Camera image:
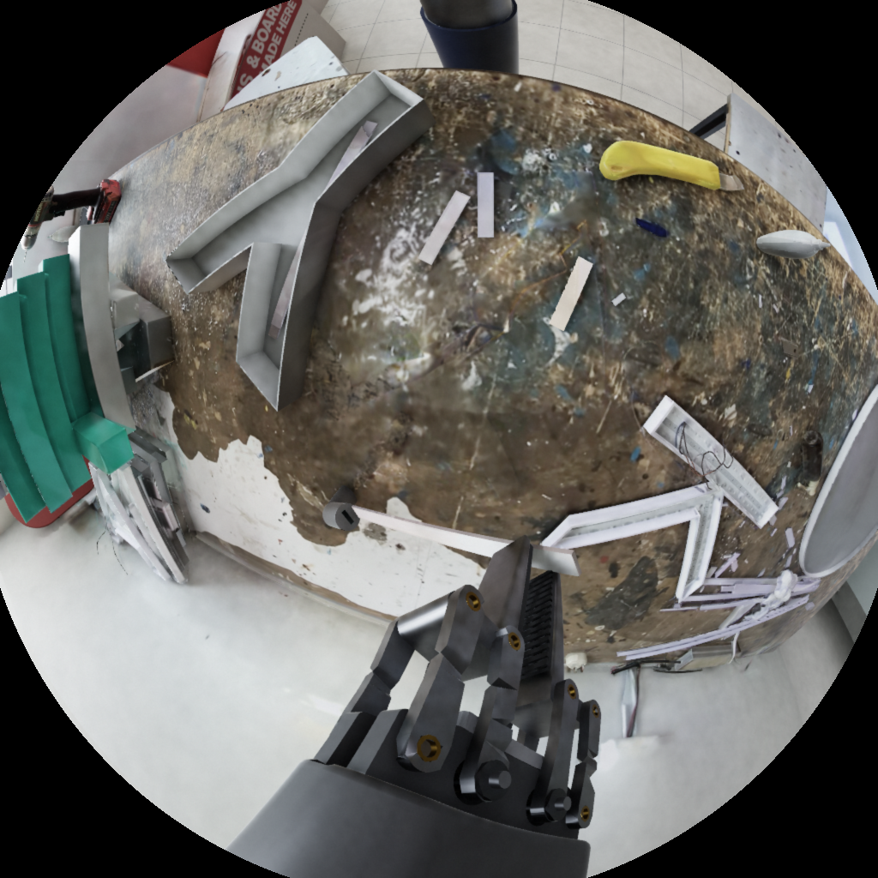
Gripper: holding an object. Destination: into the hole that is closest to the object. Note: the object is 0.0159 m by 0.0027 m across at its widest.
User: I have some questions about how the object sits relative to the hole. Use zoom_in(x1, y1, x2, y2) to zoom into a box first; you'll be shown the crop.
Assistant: zoom_in(310, 460, 410, 560)
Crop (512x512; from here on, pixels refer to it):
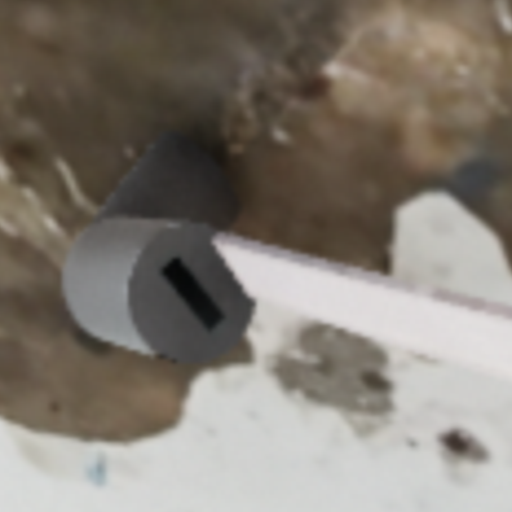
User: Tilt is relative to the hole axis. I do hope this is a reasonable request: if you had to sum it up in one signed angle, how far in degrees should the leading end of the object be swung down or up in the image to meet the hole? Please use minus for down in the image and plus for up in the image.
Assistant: -4°
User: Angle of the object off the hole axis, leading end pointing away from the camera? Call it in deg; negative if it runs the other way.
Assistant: 2
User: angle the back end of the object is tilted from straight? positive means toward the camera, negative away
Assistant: +2°
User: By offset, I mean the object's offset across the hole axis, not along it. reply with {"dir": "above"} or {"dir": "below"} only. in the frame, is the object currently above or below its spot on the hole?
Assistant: {"dir": "above"}
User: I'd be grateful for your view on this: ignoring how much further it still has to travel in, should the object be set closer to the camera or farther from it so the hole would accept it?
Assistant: closer
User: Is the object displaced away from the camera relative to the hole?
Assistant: Yes
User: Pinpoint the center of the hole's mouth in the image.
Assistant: [193, 294]
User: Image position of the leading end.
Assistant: [235, 264]
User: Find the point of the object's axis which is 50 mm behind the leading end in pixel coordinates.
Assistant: [327, 292]
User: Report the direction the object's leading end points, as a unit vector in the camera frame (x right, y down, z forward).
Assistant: [-0.58, 0.09, 0.81]
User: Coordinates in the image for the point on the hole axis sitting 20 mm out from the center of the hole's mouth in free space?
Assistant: [226, 300]
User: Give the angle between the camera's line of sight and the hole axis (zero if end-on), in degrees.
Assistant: 22°
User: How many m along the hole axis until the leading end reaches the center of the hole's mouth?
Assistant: Hard to tell from this far: probably 0.0020 to 0.0420 m. A closer look would help.
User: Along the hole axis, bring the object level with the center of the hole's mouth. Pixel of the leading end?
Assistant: [205, 260]
